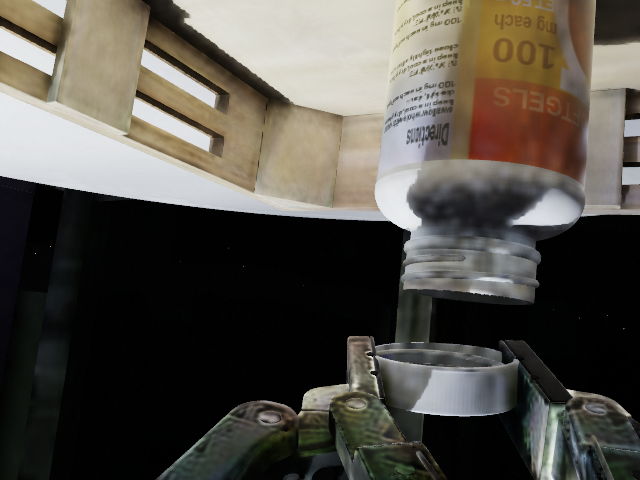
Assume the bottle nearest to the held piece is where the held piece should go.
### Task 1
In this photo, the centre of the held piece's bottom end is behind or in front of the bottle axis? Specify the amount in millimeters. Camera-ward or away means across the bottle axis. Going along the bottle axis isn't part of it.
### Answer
Hard to tell from this view: probably between 3 mm in front and 12 mm behind. A closer look or another angle would help.
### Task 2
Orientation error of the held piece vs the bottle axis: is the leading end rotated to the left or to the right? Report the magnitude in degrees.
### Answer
4 deg left
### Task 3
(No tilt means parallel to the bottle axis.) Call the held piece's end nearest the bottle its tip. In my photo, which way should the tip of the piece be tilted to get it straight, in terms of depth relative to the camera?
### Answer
Away from the camera
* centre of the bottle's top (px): [466, 297]
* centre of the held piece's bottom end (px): [441, 353]
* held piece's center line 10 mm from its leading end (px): [440, 390]
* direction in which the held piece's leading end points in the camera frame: [0.02, -1.00, 0.03]
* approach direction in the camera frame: [0.12, -0.98, 0.14]
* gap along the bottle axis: 16 mm
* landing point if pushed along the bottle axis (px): [446, 295]
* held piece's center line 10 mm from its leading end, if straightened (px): [437, 391]
